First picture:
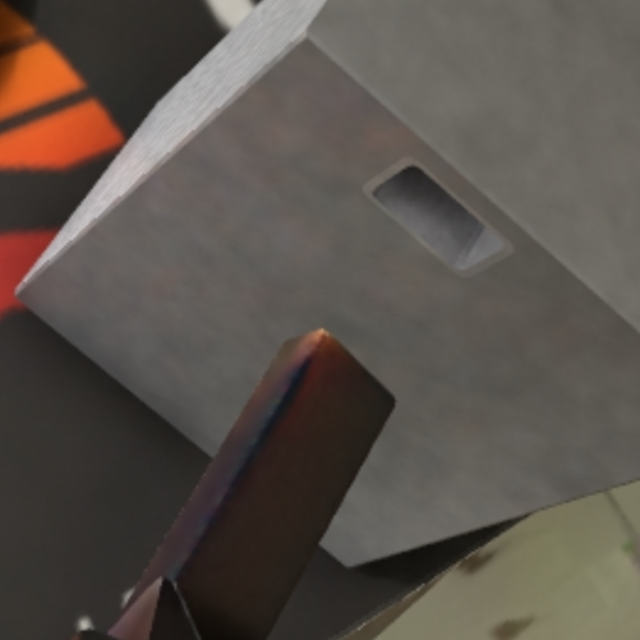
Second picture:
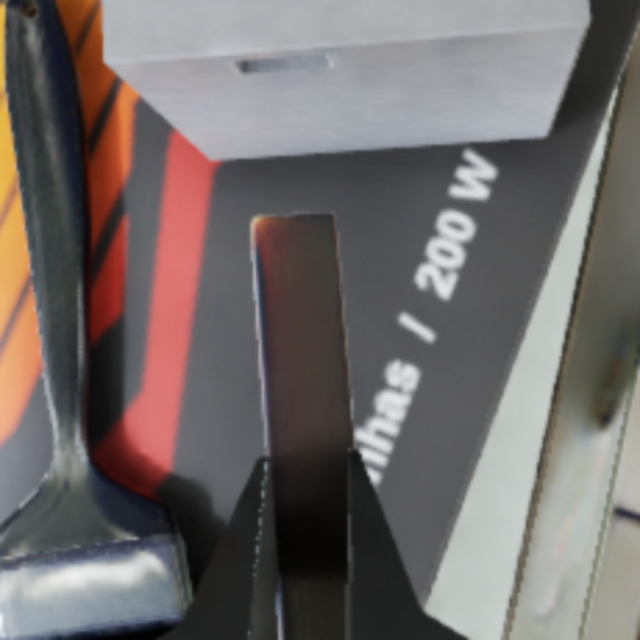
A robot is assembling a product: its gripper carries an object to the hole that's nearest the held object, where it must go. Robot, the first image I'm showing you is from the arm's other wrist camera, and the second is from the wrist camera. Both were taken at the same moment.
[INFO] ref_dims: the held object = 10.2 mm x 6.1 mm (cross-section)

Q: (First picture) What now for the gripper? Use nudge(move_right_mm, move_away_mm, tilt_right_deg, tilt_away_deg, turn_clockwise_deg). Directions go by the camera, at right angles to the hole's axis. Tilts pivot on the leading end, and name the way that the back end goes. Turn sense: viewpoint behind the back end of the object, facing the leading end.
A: nudge(0.3, -0.3, -1, 0, -9)
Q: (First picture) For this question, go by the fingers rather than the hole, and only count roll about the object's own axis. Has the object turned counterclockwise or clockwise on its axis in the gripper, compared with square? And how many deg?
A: clockwise, 8 degrees
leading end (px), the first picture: [342, 367]
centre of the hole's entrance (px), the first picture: [437, 218]
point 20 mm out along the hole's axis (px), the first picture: [340, 377]
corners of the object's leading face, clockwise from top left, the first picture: [283, 336], [325, 323], [402, 399], [358, 409]
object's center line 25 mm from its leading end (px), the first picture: [208, 599]
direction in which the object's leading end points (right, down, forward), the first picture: [0.47, -0.75, 0.47]
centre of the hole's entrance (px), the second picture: [284, 64]
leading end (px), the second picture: [292, 216]
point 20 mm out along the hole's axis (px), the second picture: [293, 225]
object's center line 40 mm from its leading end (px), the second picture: [320, 569]
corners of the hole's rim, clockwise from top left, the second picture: [232, 61], [329, 53], [334, 67], [242, 74]
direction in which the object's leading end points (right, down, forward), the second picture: [-0.07, -0.96, 0.28]
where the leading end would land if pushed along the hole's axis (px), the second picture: [283, 64]
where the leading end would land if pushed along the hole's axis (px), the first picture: [433, 219]
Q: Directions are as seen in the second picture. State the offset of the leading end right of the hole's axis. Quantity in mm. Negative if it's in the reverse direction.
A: 0
